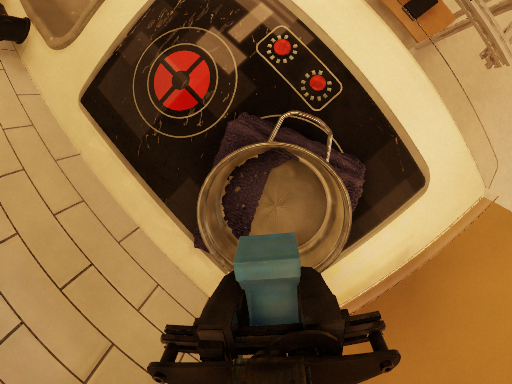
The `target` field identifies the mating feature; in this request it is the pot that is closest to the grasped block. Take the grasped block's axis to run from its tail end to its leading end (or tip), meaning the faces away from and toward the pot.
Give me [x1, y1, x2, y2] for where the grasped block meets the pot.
[140, 70, 420, 350]
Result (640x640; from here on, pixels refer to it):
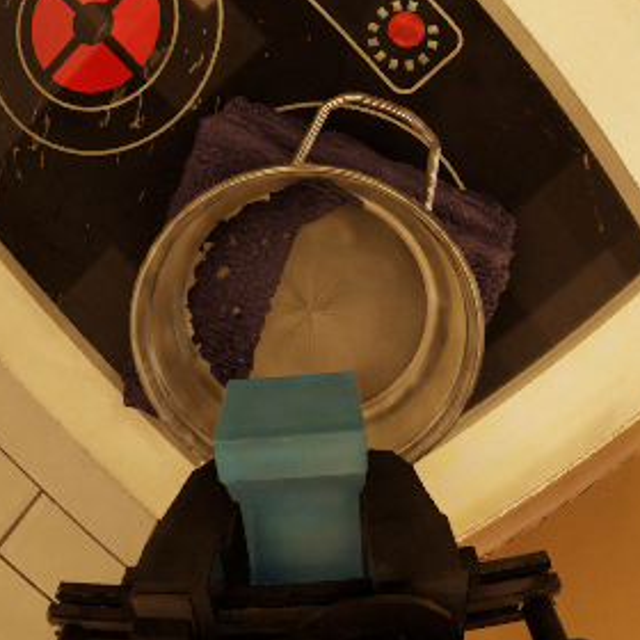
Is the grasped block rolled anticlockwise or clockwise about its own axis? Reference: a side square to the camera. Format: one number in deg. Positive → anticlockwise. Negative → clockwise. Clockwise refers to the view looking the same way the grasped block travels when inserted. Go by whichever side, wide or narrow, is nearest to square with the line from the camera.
4.4
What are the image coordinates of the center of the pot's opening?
(303,349)
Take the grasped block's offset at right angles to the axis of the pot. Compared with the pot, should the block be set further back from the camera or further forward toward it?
Further forward
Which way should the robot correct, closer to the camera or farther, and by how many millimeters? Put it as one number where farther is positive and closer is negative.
-26 mm
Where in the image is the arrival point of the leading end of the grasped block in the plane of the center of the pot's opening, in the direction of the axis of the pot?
(307,434)
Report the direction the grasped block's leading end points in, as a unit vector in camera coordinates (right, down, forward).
[0.05, -0.27, 0.96]
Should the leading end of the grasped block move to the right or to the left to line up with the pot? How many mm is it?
5 mm left
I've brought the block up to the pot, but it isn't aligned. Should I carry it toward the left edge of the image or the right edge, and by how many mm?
The left edge, 5 mm
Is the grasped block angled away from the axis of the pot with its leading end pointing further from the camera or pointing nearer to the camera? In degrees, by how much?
1.4° further
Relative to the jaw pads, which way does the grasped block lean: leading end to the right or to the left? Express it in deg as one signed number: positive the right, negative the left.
0.0
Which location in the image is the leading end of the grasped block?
(301,485)
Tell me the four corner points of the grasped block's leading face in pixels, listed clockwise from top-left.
(227,379), (353,369), (361,568), (257,574)
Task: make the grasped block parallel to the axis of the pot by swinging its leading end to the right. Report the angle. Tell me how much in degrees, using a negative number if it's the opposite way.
4.3
